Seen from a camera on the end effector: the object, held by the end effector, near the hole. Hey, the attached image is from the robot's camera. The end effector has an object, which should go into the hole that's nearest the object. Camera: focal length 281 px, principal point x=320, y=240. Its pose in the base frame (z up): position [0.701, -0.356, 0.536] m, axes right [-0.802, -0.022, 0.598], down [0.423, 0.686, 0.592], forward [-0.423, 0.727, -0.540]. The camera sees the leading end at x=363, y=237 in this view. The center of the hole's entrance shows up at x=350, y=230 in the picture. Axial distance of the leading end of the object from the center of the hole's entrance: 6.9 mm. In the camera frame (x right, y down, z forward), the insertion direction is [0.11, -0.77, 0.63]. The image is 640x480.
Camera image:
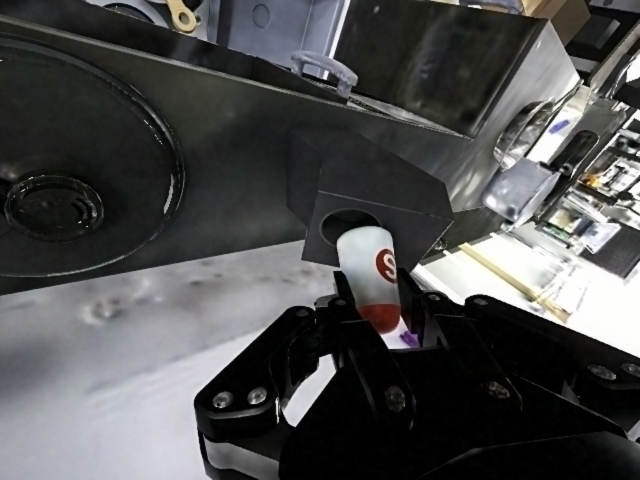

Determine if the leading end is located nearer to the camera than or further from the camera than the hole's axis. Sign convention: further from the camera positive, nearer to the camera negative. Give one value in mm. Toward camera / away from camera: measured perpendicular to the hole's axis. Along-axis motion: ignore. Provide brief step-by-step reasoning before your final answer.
Leading end at x=363, y=237, hole at x=350, y=230
Gap along the axis ≈ 6.9 mm
Pushed straight in, it lands at x=363, y=229
Its miss has a component of 1.7 px nearer to the camera
Scale that way ≈ 1.01 px/mm
Offset = 1.7 / 1.01 = 1.7 mm
Answer: -1.7

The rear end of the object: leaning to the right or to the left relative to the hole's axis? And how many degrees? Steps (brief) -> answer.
Leading end at x=363, y=237
50 mm back along its center line: x=375, y=316
If it were straight, that would be at x=362, y=309
The difference has a component of 13.8 px to the right
At about 1.87 px/mm, that's 13.8 / 1.87 = 7.4 mm
Its rear end leans asin(7.4 / 50) = 9° that way, so its leading end points to the left
Answer: right, 9°

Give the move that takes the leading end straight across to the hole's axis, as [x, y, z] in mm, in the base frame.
[5.9, 2.4, -5.7]

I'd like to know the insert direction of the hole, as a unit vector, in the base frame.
[-0.68, -0.07, -0.73]

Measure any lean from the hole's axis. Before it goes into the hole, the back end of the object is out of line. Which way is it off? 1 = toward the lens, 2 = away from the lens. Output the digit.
2

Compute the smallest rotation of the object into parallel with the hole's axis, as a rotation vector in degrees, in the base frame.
[9, 10, -9]

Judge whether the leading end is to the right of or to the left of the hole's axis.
right

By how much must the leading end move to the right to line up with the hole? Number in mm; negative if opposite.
-8.4

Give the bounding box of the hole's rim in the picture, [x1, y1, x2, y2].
[321, 209, 380, 248]

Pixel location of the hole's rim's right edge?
x=380, y=231

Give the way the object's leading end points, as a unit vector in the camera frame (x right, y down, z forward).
[-0.06, -0.89, 0.45]

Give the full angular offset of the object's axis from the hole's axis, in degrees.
16°
